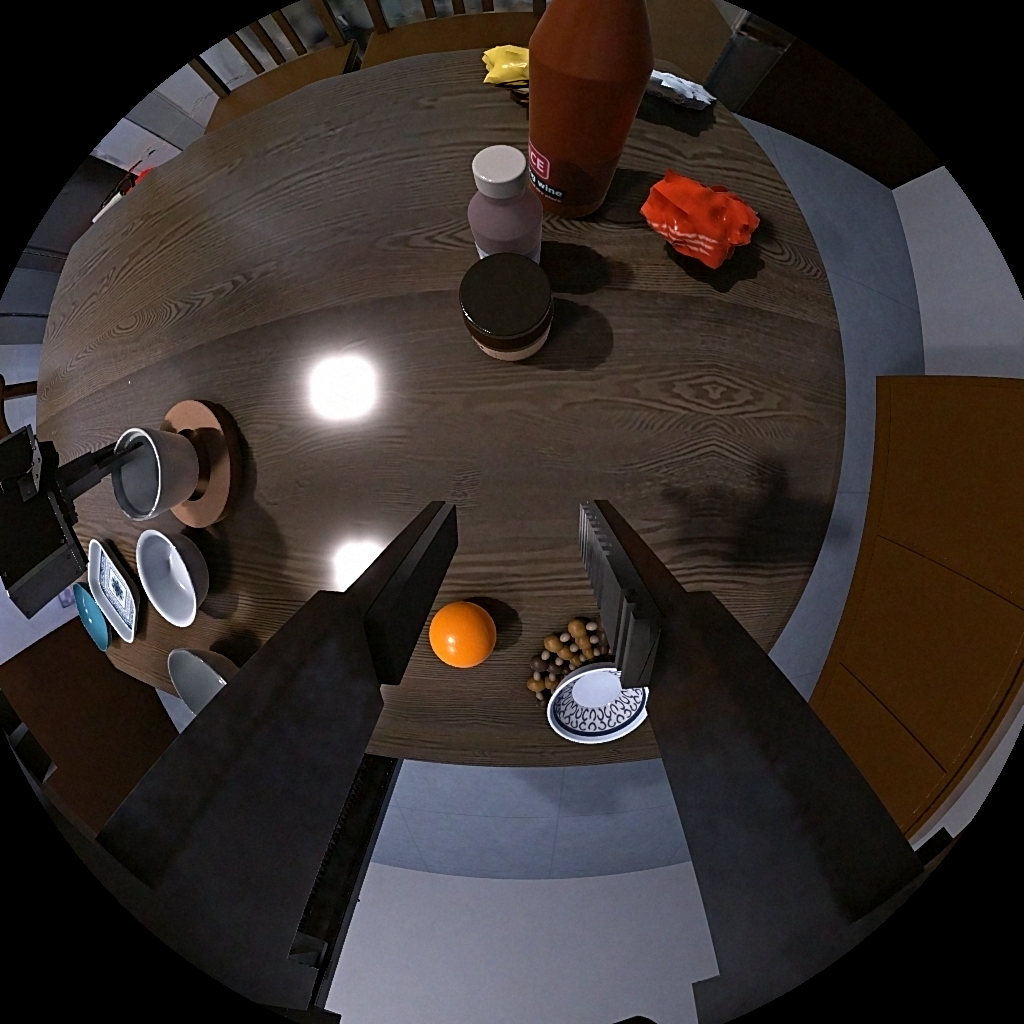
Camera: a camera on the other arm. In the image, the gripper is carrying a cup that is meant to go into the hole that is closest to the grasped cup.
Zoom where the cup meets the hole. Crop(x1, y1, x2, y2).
crop(90, 380, 250, 540)
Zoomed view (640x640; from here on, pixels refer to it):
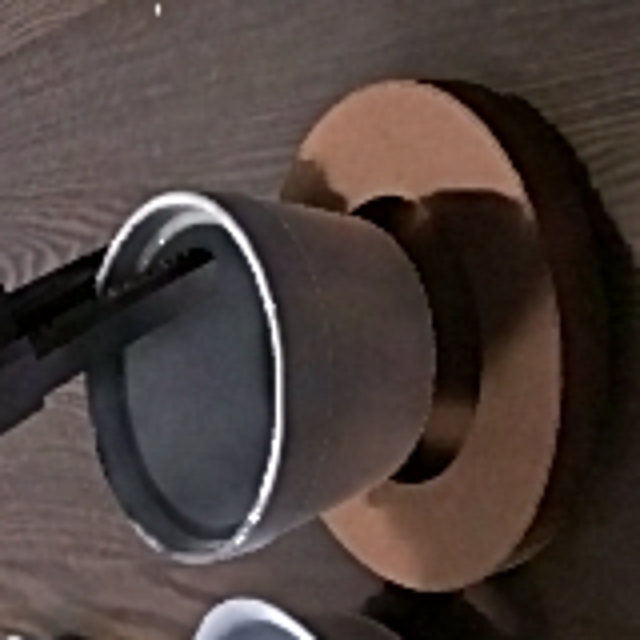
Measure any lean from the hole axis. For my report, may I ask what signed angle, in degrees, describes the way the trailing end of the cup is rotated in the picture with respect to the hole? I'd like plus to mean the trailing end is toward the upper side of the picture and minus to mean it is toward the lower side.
+3°
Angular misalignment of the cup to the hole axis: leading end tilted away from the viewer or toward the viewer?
Away
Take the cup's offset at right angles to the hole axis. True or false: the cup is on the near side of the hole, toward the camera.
False
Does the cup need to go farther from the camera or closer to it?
Closer to the camera, by 4.4 mm.
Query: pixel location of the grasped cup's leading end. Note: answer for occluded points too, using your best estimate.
(349, 353)
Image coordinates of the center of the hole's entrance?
(392, 341)
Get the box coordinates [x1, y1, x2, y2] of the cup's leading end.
[270, 219, 437, 486]
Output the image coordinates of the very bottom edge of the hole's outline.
(417, 483)
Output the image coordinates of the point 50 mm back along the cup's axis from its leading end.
(220, 372)
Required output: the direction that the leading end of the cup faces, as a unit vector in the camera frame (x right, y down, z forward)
[-0.09, -0.18, 0.98]
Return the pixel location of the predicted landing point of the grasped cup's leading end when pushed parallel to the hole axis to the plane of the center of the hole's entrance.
(384, 345)
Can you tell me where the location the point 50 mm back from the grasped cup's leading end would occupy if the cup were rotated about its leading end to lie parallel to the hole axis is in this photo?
(208, 388)
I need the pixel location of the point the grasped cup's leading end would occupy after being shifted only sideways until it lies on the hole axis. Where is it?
(358, 349)
